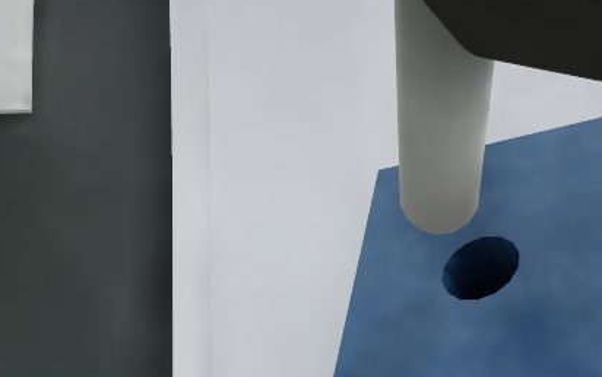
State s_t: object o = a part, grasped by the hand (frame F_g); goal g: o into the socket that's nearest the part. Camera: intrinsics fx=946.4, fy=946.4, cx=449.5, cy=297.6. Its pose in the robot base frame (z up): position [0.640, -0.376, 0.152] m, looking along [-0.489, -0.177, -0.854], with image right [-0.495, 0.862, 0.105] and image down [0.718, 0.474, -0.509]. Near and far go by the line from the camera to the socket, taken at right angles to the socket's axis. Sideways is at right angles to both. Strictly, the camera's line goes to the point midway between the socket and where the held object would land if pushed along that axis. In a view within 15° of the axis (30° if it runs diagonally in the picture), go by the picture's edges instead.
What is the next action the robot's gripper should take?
Swing the part's rear end 16 deg to the left and 24 deg further from the camera, pivoting on its leading end. Shift the part 2.6 mm nearer to the camera. Then push it straight in.
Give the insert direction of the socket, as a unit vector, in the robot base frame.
[-0.09, 0.49, -0.87]
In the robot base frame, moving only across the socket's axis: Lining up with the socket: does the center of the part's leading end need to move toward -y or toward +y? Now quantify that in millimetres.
+y, 2.1 mm
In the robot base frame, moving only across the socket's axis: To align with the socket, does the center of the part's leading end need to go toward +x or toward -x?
+x
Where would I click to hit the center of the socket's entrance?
[480, 267]
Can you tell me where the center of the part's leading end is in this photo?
[439, 202]
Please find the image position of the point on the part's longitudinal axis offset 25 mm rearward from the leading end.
[445, 64]
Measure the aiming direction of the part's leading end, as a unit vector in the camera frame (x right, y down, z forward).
[-0.03, 0.42, 0.91]
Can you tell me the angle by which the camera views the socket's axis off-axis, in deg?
47 deg
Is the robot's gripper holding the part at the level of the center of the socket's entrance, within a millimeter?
No
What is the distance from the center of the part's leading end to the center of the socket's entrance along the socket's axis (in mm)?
9.8 mm
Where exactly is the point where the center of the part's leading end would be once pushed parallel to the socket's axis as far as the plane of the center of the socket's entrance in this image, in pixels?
[469, 256]
